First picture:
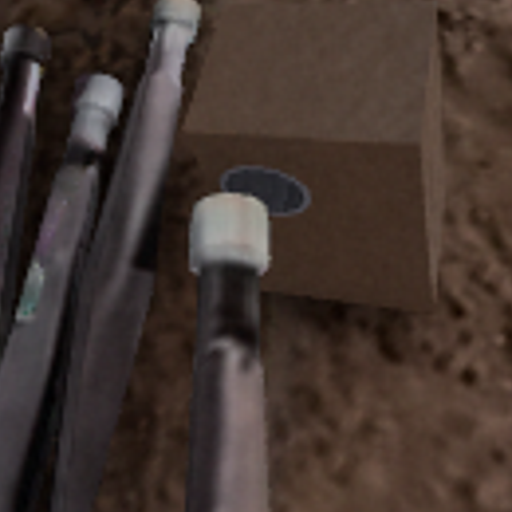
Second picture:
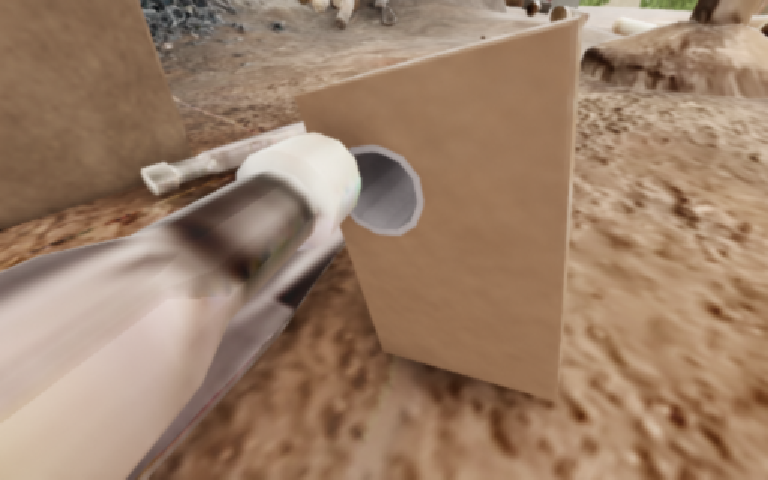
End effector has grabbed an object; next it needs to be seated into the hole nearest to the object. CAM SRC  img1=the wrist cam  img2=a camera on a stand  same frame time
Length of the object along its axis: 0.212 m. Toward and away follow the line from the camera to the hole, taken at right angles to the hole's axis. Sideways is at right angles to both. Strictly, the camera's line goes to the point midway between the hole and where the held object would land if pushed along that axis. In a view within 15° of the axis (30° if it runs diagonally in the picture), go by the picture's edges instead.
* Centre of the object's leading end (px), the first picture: (229, 209)
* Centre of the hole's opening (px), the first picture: (264, 191)
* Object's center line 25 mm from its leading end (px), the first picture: (228, 295)
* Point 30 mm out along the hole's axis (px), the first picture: (240, 290)
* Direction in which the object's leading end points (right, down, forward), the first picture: [0.04, -0.76, 0.65]
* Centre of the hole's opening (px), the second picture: (376, 193)
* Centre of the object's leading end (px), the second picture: (321, 176)
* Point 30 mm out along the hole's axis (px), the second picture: (301, 259)
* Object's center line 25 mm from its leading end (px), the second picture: (254, 227)
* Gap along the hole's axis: 12.4 mm
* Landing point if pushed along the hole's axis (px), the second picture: (351, 157)
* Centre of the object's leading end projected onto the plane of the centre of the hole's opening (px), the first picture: (240, 170)

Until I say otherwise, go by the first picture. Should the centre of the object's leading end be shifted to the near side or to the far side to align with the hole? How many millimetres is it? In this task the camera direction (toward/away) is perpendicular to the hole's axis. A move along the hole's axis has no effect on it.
Far side, 7.9 mm

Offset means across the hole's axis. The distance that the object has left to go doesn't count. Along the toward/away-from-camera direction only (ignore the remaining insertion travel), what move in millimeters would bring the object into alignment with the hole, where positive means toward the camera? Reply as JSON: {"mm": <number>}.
{"mm": -7.9}

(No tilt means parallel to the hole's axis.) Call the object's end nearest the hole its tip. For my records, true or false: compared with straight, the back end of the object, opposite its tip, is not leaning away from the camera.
True

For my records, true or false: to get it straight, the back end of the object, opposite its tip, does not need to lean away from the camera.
False

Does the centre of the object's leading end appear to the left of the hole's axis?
Yes
